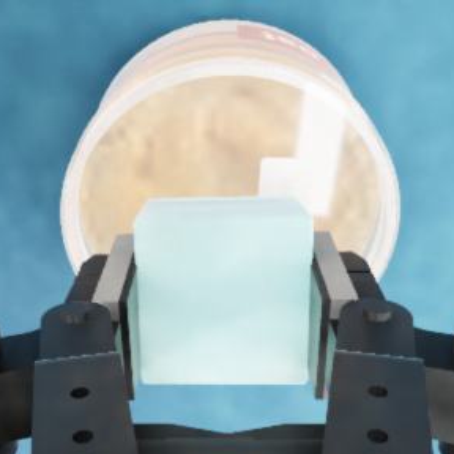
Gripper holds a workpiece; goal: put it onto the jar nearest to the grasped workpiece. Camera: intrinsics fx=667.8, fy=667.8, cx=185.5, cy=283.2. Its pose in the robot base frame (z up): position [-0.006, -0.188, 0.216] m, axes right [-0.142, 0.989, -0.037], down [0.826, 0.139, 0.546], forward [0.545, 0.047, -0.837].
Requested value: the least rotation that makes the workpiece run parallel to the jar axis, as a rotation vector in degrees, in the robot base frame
[-3, 18, 0]
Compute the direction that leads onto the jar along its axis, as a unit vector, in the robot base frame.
[0.00, 0.00, -1.00]
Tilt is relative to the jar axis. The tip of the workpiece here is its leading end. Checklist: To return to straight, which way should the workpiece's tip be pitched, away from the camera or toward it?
The tip should be pitched 18° toward the camera.
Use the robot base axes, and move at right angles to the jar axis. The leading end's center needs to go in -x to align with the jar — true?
yes
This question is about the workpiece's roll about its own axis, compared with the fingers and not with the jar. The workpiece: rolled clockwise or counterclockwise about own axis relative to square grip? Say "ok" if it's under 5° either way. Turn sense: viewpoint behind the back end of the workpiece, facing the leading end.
ok
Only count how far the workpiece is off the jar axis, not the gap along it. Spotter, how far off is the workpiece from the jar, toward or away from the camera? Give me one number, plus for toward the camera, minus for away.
-3.9 mm
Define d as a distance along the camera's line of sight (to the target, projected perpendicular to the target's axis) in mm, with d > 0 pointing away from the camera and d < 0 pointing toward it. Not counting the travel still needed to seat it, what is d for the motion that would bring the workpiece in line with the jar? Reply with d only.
-3.9
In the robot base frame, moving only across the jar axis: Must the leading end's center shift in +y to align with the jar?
yes
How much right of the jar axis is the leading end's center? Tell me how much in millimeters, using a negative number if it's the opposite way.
-1.7
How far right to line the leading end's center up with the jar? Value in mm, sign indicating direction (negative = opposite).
1.7
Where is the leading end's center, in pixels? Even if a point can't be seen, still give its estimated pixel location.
(222, 269)
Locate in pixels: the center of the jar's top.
(228, 232)
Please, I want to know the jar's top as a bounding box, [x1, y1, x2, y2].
[61, 60, 399, 362]
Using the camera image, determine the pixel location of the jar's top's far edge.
(231, 362)
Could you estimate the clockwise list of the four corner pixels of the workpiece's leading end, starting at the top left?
(147, 198), (296, 195), (293, 337), (153, 338)
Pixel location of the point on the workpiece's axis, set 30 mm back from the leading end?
(223, 303)
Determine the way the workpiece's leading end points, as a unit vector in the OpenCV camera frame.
[0.04, -0.26, 0.97]
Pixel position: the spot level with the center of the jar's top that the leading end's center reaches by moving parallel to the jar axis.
(222, 245)
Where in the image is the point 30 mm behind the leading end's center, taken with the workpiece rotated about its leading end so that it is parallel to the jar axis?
(223, 343)
